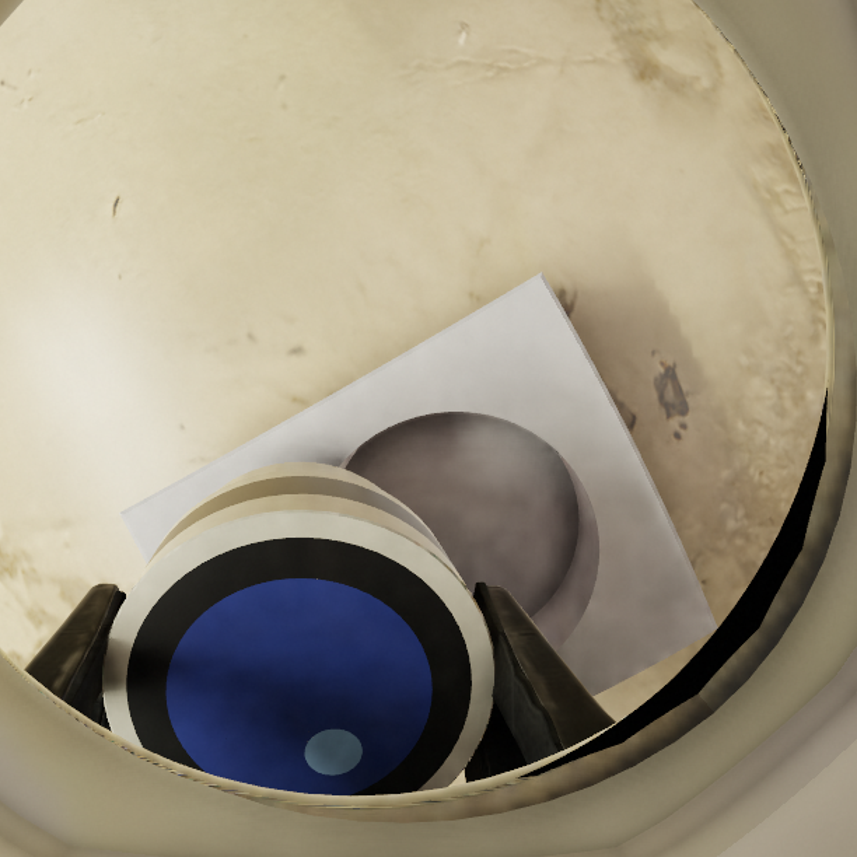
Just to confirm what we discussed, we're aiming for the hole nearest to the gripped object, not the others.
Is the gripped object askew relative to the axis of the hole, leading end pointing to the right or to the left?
Left
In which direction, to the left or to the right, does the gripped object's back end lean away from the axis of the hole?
Right
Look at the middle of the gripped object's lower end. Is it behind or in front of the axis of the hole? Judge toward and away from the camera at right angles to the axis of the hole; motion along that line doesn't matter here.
Behind
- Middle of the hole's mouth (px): (452, 560)
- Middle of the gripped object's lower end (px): (299, 584)
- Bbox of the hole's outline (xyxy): [306, 411, 599, 693]
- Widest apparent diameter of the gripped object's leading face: 251 px
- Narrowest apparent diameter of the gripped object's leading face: 231 px
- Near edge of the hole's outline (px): (507, 420)
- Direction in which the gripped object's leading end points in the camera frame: [0.06, -0.05, 1.00]
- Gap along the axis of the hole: 10.3 mm
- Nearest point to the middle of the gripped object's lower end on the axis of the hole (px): (451, 575)
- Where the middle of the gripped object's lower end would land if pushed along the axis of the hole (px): (310, 569)
